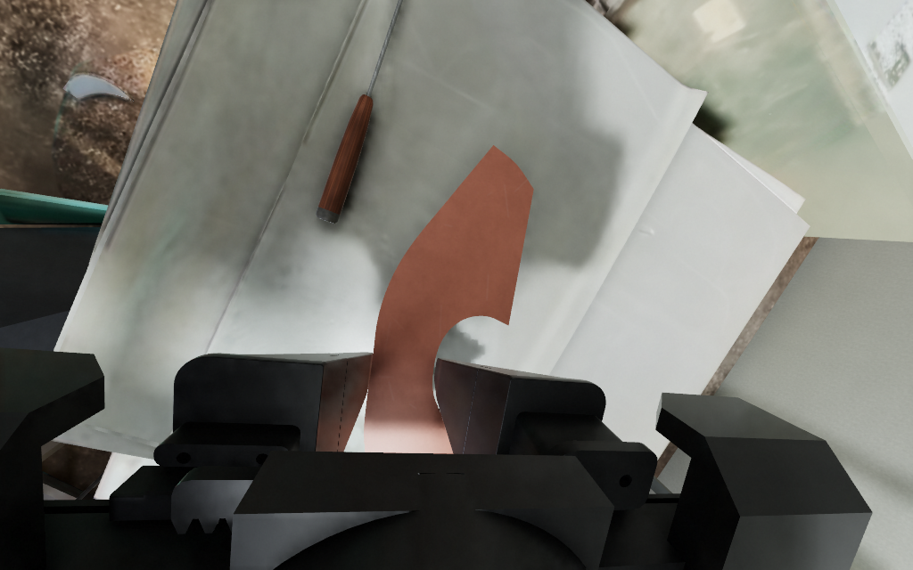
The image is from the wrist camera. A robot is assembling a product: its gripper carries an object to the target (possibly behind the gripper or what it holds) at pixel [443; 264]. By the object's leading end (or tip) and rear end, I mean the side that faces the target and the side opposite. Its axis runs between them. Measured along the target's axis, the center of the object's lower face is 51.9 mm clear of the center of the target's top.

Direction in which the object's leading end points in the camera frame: [-0.19, -0.05, 0.98]
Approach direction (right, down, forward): [-0.17, -0.19, 0.97]
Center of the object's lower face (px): [445, 335]

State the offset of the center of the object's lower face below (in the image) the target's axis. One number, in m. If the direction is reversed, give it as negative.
+0.028

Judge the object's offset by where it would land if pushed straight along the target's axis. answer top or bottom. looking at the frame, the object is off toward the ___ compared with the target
bottom
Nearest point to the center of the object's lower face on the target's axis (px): [457, 278]

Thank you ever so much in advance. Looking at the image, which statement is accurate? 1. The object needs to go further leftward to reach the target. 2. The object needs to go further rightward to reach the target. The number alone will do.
2

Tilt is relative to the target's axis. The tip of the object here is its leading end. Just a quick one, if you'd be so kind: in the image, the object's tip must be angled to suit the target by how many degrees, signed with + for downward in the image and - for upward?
-8°

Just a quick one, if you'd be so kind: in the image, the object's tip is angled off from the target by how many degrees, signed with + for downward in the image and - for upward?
+8°
